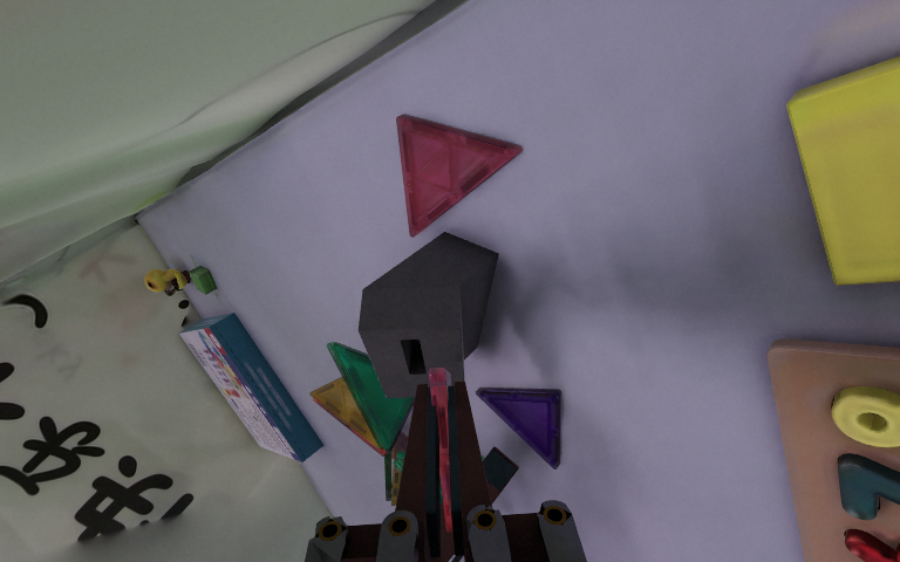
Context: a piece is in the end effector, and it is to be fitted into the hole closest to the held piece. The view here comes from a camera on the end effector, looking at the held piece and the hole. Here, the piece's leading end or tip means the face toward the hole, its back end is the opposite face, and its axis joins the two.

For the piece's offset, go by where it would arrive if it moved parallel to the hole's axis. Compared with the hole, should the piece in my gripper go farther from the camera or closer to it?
It should go farther from the camera.
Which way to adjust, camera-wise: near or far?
Far.
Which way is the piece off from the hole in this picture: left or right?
right
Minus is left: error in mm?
15.5 mm
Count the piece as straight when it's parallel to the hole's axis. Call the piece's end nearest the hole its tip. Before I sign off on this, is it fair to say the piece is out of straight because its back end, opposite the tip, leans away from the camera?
No
